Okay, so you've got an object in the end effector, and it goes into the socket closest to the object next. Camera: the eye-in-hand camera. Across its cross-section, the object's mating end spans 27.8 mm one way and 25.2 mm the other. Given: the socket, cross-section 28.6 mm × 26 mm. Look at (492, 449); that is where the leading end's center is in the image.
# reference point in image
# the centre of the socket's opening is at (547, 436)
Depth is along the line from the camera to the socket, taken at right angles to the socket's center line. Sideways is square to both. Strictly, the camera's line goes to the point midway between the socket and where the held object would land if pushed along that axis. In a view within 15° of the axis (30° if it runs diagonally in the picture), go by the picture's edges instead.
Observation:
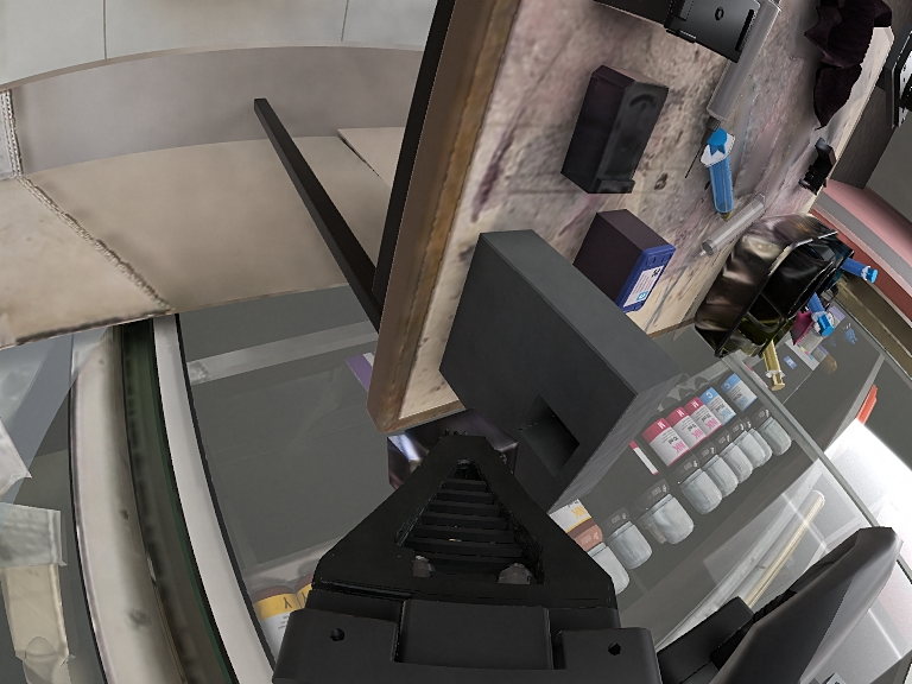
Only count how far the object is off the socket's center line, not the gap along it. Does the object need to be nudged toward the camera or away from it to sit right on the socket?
Away from it
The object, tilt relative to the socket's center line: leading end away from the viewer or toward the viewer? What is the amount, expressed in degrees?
1° away
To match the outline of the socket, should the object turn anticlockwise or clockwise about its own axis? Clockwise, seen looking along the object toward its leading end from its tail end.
clockwise
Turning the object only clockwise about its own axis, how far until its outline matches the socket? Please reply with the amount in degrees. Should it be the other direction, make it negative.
+21
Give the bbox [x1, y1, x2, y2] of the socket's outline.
[518, 392, 579, 478]
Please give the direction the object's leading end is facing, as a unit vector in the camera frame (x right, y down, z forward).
[0.82, -0.19, 0.54]
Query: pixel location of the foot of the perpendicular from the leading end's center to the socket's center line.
(491, 459)
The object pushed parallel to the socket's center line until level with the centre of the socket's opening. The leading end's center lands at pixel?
(548, 427)
